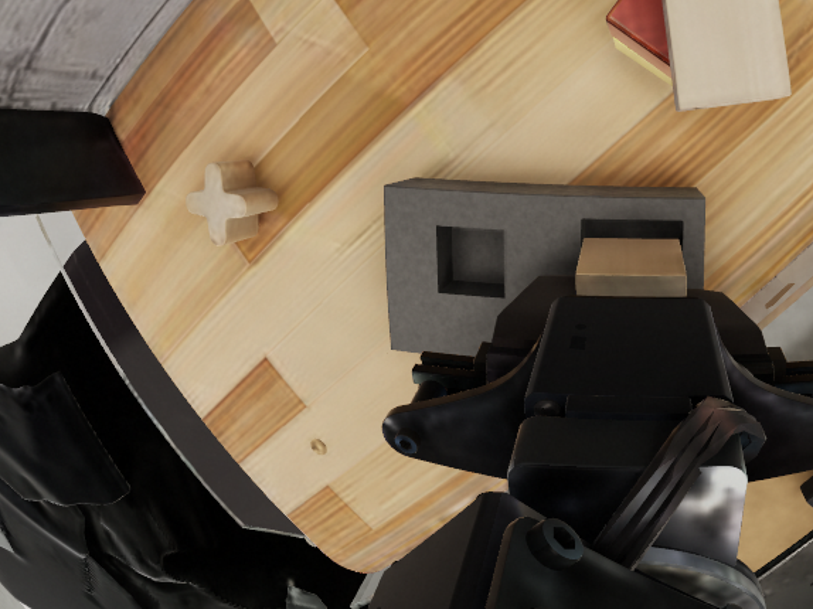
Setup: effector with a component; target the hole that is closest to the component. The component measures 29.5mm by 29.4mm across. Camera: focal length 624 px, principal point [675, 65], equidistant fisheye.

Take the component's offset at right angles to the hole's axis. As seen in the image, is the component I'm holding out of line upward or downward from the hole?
downward
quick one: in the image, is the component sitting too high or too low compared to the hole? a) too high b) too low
b
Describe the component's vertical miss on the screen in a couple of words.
Too far down
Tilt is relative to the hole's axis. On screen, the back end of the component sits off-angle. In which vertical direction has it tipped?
Down
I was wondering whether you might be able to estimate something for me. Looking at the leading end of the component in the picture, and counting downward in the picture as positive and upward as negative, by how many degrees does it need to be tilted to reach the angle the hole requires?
+8°
